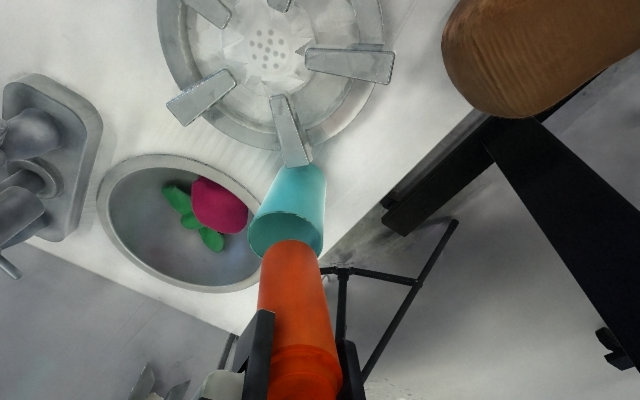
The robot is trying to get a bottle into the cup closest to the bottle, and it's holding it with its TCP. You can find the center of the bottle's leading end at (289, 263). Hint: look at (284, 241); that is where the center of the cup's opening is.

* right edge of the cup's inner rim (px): (320, 250)
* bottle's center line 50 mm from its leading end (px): (292, 321)
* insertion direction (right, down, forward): [0.11, -0.59, 0.80]
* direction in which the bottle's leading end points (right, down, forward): [-0.11, -0.35, 0.93]
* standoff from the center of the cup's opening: 9.5 mm
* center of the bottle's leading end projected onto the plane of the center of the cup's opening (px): (292, 252)
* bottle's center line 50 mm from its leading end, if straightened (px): (271, 340)

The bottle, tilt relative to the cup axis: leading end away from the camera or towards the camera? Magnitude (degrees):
away, 18 deg

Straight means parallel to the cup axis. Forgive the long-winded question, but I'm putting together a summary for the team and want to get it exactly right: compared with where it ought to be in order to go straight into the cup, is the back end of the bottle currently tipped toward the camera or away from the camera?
Toward

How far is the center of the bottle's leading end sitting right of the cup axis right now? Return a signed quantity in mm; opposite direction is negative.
6.3

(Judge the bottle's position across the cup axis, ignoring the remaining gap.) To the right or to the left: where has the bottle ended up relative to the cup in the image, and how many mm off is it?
To the right, 6.3 mm

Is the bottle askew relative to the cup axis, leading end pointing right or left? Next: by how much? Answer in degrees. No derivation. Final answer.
left, 8 deg

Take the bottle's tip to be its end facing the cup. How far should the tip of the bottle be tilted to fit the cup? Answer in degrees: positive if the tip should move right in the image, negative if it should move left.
+8°

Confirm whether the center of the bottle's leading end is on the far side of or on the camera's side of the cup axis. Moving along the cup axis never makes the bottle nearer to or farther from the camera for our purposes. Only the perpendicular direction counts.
far side

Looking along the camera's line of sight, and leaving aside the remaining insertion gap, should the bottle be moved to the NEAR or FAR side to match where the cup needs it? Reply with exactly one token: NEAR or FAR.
NEAR
